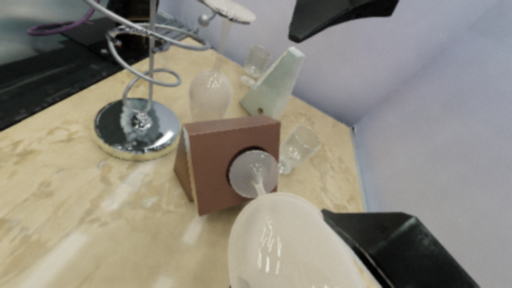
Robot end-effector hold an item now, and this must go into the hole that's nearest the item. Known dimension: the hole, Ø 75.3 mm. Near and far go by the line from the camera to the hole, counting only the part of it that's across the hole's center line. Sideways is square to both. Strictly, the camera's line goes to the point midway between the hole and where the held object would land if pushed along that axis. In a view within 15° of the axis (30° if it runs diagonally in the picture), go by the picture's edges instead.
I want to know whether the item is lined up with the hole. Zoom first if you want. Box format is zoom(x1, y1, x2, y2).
zoom(170, 18, 440, 288)
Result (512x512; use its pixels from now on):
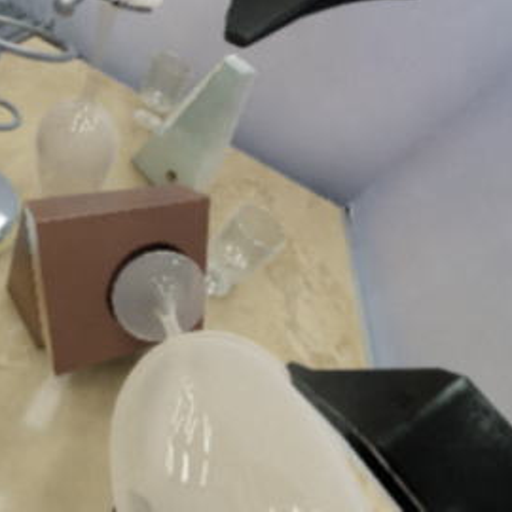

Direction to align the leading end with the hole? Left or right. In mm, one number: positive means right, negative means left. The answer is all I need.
0.0

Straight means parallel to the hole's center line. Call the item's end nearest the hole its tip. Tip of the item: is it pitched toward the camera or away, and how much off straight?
Away, 18°

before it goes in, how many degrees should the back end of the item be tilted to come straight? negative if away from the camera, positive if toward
-18°

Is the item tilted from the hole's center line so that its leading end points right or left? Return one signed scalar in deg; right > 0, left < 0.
9
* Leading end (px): (160,296)
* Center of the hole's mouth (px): (151,287)
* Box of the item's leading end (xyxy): [112, 250, 206, 339]
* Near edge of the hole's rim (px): (123,258)
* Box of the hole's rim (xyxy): [106, 242, 192, 329]
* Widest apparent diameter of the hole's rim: 96 px
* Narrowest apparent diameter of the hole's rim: 76 px
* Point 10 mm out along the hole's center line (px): (157,293)
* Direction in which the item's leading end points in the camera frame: [-0.15, -0.23, 0.96]
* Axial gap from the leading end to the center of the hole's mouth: 15.2 mm
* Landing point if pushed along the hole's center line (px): (152,287)
